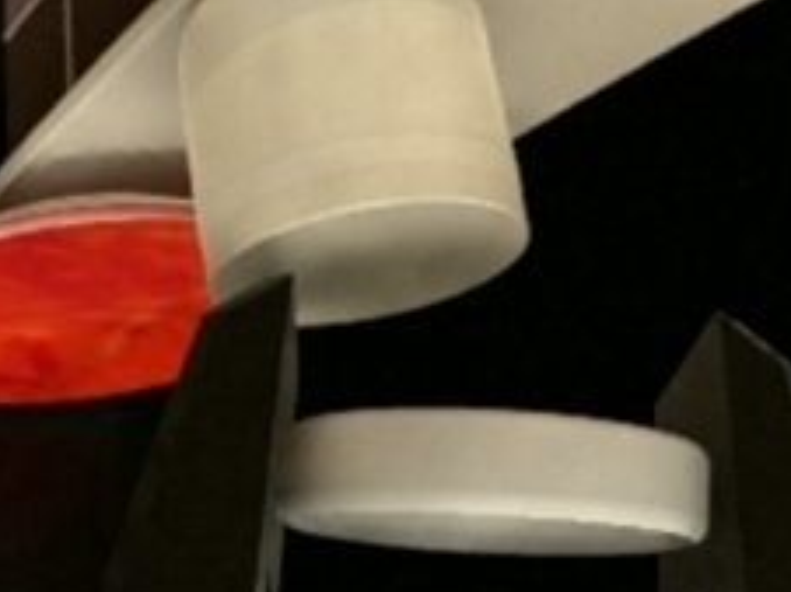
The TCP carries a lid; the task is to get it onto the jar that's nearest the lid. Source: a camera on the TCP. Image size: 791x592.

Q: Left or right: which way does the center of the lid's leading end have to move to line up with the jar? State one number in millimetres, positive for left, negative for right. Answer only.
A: 9.2
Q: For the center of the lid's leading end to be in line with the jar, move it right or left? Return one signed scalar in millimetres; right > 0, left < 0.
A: -9.2
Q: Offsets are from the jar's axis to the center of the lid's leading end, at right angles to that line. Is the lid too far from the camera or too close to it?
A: Too close to the camera, by 11.2 mm.
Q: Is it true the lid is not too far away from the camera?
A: Yes
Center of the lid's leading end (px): (492, 453)
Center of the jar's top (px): (370, 270)
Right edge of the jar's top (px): (531, 238)
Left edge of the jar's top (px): (212, 303)
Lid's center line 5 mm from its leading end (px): (490, 500)
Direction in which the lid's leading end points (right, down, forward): [0.04, -0.96, 0.27]
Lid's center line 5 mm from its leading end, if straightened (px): (502, 499)
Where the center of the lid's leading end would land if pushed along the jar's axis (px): (442, 222)
